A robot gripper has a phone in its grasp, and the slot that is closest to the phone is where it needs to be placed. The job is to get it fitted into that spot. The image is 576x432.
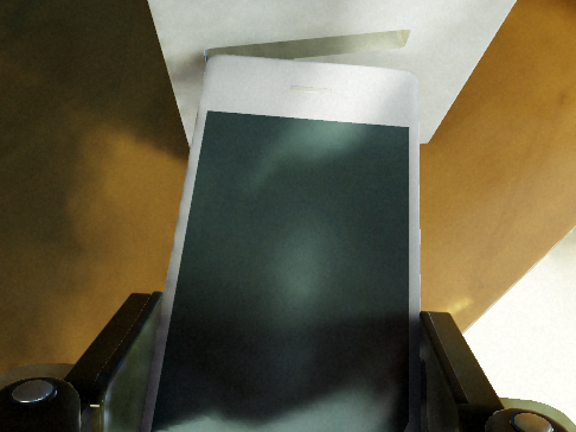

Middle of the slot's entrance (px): [308, 48]
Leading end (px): [313, 66]
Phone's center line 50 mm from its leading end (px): [296, 270]
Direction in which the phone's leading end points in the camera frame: [0.08, -0.88, 0.46]
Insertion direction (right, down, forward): [-0.15, -0.88, 0.46]
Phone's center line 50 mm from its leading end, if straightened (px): [350, 268]
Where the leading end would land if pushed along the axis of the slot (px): [309, 43]

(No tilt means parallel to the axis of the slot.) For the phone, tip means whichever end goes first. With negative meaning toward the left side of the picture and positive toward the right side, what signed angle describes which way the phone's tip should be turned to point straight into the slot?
-13°

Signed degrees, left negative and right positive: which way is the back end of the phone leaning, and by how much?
-13°

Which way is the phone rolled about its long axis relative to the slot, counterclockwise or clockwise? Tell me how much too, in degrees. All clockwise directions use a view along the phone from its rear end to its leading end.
Counterclockwise, 1°

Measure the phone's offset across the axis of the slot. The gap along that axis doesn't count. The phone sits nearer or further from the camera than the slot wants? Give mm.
Nearer, 2.5 mm.
